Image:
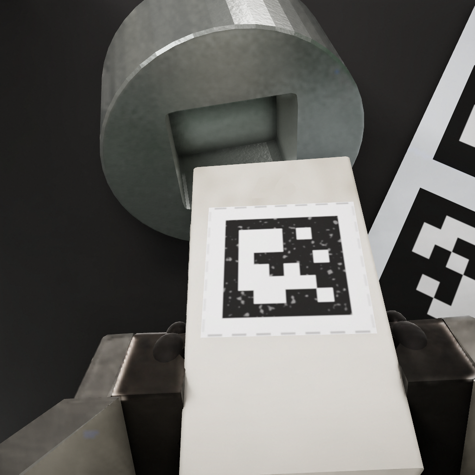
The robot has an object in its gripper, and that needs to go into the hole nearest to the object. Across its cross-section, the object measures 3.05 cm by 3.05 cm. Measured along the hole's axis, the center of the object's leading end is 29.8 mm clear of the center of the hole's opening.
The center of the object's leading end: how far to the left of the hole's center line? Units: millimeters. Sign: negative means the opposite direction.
-4.6

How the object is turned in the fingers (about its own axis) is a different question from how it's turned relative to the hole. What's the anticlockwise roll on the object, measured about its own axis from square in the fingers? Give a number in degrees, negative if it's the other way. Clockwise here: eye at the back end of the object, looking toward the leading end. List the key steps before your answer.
Across its leading end, its midline runs from [203, 215] to [342, 206]
Square in the fingers, that would run from [203, 215] to [342, 206]
So it's rolled about 0°
Answer: 0

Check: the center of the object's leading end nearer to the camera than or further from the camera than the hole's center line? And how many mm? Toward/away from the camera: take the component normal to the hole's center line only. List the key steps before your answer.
Leading end at [272, 211], hole at [236, 156]
Gap along the axis ≈ 29.8 mm
Pushed straight in, it lands at [247, 130]
Its miss has a component of 21.7 px nearer to the camera
Scale that way ≈ 3.07 px/mm
Offset = 21.7 / 3.07 = 7.1 mm
Answer: nearer, 7.1 mm

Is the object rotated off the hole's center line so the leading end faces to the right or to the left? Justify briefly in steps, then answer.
Leading end at [272, 211]
50 mm back along its center line: [294, 457]
If it were straight, that would be at [344, 445]
The difference has a component of 52.1 px to the left
At about 6.68 px/mm, that's 52.1 / 6.68 = 7.8 mm
Its back end leans asin(7.8 / 50) = 9° that way, so its leading end points to the right
Answer: right

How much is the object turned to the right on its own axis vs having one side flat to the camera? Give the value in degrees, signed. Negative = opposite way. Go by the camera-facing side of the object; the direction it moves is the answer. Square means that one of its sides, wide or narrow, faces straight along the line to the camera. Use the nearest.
2

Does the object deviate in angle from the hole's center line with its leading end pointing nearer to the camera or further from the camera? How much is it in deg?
nearer, 2°

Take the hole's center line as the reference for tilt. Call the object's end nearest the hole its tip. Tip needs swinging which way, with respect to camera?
Away from the camera.

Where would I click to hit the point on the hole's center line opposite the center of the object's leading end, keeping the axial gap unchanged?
[258, 237]
